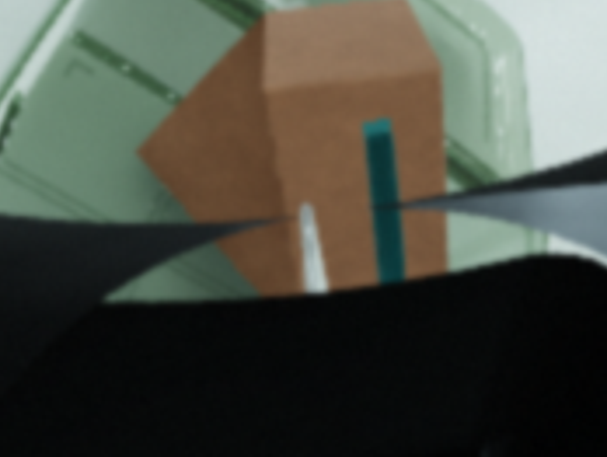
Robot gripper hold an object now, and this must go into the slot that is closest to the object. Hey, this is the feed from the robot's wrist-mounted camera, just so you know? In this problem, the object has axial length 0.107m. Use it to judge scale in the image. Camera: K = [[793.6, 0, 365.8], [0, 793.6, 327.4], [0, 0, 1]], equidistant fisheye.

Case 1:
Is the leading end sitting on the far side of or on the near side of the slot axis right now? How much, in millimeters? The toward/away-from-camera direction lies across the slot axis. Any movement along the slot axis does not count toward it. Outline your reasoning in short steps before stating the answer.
Leading end at (320, 280), slot at (390, 252)
Gap along the axis ≈ 14.3 mm
Pushed straight in, it lands at (315, 235)
Its miss has a component of 27.9 px to the near side
Scale that way ≈ 4.13 px/mm
Offset = 27.9 / 4.13 = 6.8 mm
Answer: near side, 6.8 mm
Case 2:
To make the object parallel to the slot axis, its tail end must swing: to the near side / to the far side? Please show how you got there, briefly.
If it were straight, the object would be seen about 37° from end-on
It's seen about 62° from end-on
Its tail end leans 62 - 37 = 25° to the far side, so its leading end points to the near side
Answer: near side
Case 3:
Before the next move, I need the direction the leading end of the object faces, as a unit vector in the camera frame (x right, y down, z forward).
[-0.13, -0.90, 0.41]
